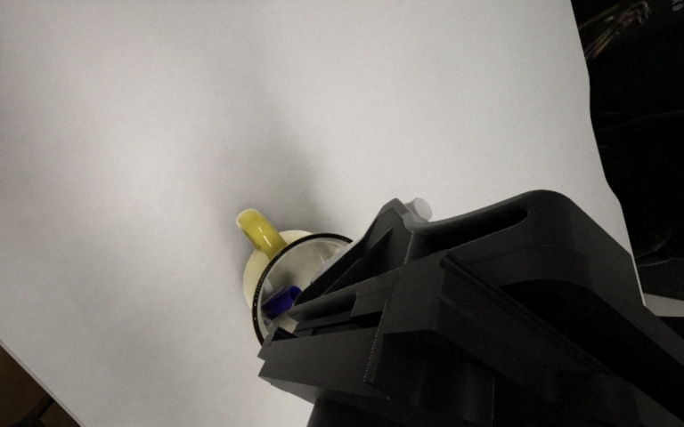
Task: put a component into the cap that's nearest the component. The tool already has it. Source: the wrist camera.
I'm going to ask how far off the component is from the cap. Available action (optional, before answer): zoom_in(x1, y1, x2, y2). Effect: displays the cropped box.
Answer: zoom_in(250, 240, 350, 340)
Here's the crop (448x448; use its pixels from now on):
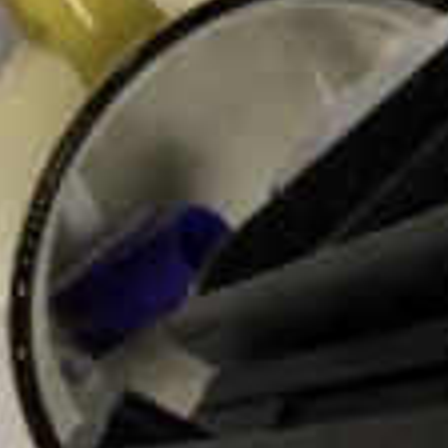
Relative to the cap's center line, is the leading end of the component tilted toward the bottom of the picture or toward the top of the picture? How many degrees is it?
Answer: Can't tell exactly from this view: somewhere between 26 deg up and 7 deg down. I'd look again from closer, or from another side.
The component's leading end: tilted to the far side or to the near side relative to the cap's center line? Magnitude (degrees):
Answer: Hard to tell from this view: somewhere between 7 deg to the near side and 26 deg to the far side. A closer look or another angle would help.
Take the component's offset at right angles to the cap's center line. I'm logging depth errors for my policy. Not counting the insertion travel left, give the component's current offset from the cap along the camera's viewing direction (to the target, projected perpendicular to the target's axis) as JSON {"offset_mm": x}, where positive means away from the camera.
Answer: {"offset_mm": -3}
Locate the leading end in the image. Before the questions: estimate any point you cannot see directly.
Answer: (273, 197)
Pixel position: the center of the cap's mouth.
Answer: (205, 244)
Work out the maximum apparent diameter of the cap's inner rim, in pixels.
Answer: 72
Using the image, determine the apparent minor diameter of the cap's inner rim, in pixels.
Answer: 53
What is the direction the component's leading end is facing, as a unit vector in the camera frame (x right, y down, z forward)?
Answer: [-0.53, 0.48, 0.70]
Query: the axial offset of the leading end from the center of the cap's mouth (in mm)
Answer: 23
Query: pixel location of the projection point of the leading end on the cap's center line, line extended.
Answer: (282, 191)
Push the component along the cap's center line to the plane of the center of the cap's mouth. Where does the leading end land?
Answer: (196, 250)
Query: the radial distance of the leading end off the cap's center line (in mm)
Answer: 3
